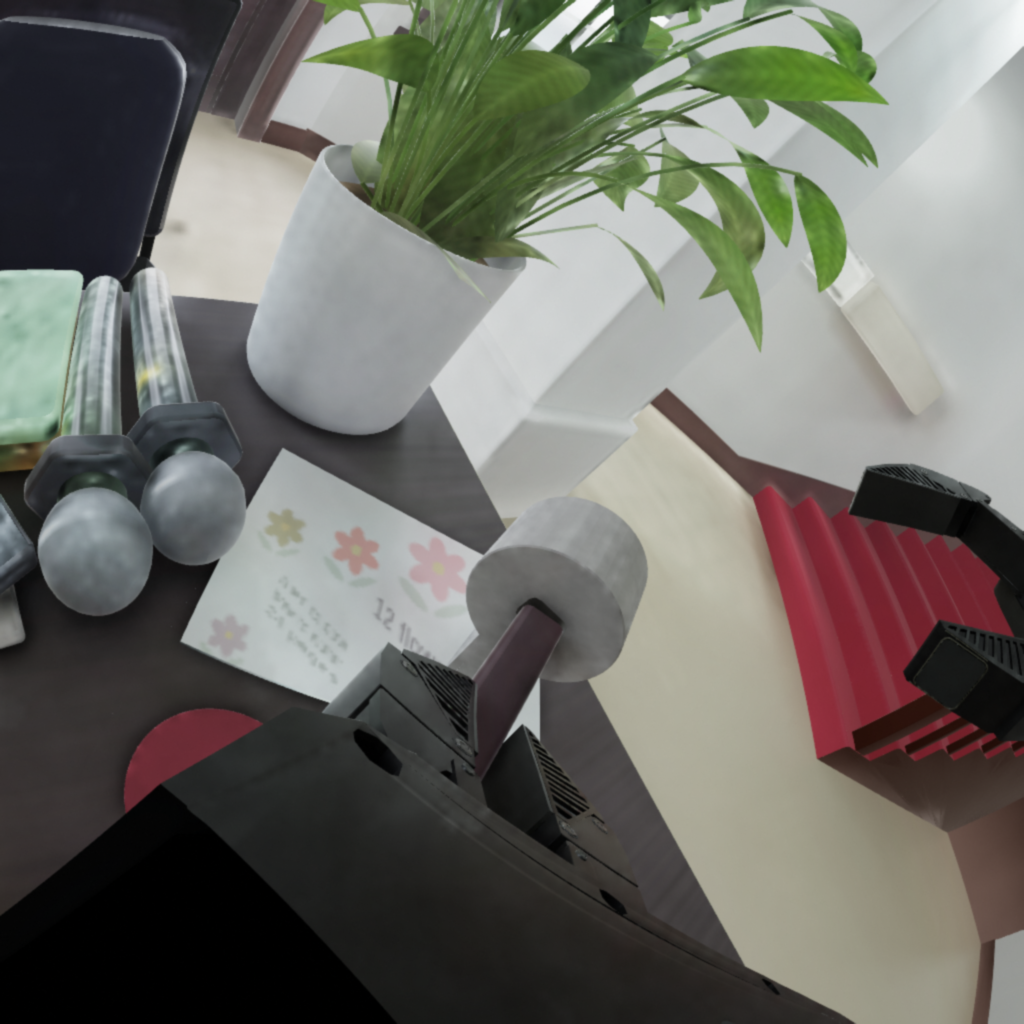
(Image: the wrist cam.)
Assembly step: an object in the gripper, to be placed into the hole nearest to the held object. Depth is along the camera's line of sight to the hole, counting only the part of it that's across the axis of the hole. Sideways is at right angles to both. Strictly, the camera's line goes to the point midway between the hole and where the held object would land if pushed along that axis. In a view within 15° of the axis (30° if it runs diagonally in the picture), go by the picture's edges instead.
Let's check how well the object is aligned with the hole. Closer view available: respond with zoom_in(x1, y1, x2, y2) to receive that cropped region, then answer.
zoom_in(430, 550, 650, 770)
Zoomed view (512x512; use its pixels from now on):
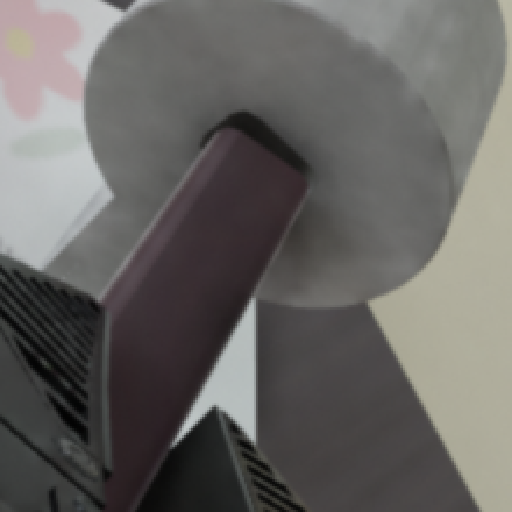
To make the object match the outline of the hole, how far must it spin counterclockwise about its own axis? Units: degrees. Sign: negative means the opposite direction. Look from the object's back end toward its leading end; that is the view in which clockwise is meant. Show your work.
Across its leading end, its midline runs from [205, 147] to [294, 210]
Matched to the hole, that would run from [211, 141] to [288, 216]
So it's rolled about 11° counterclockwise
=> -11
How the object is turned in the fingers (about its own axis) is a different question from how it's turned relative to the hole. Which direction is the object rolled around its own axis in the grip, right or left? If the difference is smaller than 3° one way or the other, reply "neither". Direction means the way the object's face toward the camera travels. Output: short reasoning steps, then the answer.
Across its leading end, its midline runs from [205, 147] to [294, 210]
Square in the fingers, that would run from [210, 142] to [289, 215]
So it's rolled about 9° left
=> Left
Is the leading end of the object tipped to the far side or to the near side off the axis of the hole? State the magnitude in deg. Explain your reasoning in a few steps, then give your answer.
If it were straight, the object would be seen about 45° from end-on
It's seen about 38° from end-on
Its back end leans 45 - 38 = 7° to the near side, so its leading end points to the far side
=> 7° to the far side
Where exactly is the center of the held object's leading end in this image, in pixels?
[250, 179]
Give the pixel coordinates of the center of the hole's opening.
[258, 163]
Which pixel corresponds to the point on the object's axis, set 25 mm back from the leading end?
[203, 255]
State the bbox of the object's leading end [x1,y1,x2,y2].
[192, 127, 309, 228]
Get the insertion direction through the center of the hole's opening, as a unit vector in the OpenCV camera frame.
[0.41, -0.43, 0.80]
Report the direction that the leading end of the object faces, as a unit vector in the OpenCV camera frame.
[0.36, -0.34, 0.87]
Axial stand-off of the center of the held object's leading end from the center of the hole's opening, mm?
5.6 mm
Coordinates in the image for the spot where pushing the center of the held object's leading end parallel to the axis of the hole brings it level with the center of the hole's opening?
[260, 161]
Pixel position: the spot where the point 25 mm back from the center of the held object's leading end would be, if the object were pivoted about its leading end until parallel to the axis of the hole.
[196, 265]
